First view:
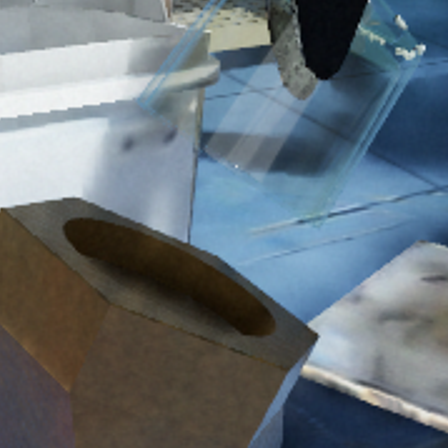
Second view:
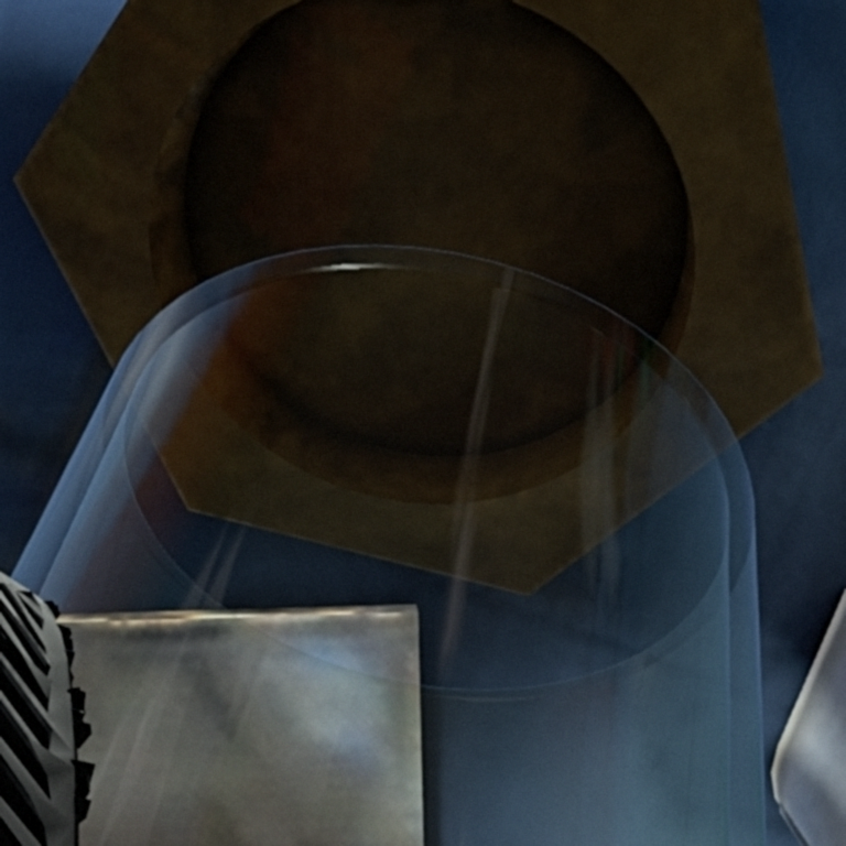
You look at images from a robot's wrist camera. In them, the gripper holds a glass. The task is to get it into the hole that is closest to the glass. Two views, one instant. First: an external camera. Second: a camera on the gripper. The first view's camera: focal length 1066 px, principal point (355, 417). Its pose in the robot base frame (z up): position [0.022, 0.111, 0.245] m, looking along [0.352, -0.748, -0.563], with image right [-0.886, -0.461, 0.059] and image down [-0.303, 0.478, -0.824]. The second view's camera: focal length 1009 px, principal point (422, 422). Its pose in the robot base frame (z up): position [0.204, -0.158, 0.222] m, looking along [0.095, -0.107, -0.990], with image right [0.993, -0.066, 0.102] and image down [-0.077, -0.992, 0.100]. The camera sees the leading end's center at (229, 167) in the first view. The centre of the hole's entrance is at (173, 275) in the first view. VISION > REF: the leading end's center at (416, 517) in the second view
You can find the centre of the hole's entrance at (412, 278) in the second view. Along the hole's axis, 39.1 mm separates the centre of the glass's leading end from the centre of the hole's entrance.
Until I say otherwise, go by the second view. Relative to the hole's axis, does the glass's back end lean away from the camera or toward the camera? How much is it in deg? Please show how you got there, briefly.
If it were straight, the glass would be seen about 37° from end-on
It's seen about 49° from end-on
Its back end leans 49 - 37 = 12° away from the camera, so its leading end points toward the camera
So: 12 degrees away
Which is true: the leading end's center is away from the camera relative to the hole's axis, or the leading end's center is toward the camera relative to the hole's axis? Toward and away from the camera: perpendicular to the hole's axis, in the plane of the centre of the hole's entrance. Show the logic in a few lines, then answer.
The second view: leading end at (416, 517), hole at (412, 278)
The first view: leading end at (229, 167), hole at (173, 275)
Let g be the gap along the axis, d the offset away from the second view's camera, and s the offset to the right in the second view
s ≈ 10.4 mm
In the second view it looks 24.8 mm out along the axis: 0.41 g + 0.91 d - 0.08 s = 24.8
In the first view it looks 41.6 mm out along the axis: 0.97 g + 0.17 d + 0.19 s = 41.6
Solving: g = 39.0 mm, d = 10.6 mm
So: Away
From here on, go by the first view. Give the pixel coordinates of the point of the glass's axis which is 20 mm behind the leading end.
(262, 117)
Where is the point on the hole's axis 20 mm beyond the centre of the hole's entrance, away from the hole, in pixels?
(199, 223)
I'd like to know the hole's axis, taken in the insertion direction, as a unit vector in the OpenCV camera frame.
[-0.48, 0.83, 0.29]
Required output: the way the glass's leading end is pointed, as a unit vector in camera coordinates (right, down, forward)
[-0.57, 0.82, 0.09]
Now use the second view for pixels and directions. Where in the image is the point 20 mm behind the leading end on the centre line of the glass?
(382, 665)
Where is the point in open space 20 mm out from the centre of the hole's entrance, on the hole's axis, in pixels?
(386, 338)
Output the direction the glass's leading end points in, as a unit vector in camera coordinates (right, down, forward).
[0.17, -0.68, 0.72]
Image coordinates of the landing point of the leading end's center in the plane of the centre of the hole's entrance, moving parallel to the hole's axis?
(458, 363)
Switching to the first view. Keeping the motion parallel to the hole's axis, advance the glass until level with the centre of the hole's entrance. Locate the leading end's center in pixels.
(180, 267)
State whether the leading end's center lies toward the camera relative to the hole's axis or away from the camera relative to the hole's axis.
Away
